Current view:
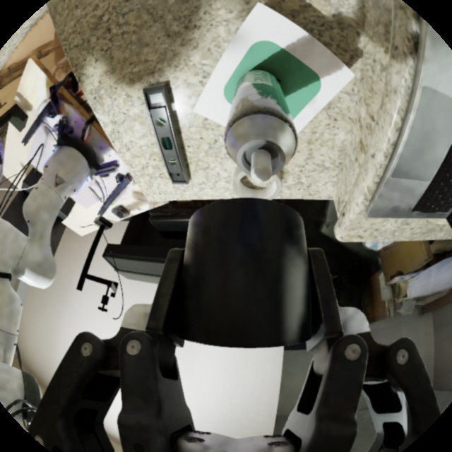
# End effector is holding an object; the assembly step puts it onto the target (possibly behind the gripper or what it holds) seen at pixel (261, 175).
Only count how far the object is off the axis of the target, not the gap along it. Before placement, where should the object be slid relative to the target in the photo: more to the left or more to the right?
It should be slid more to the right.
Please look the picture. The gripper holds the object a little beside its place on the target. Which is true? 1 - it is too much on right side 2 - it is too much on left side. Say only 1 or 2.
2
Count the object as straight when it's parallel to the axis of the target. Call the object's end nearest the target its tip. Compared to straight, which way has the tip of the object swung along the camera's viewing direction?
Toward the camera
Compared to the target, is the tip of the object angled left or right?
Left.
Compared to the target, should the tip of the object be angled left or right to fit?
Right.
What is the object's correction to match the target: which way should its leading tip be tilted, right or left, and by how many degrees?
Right, 3.6 degrees
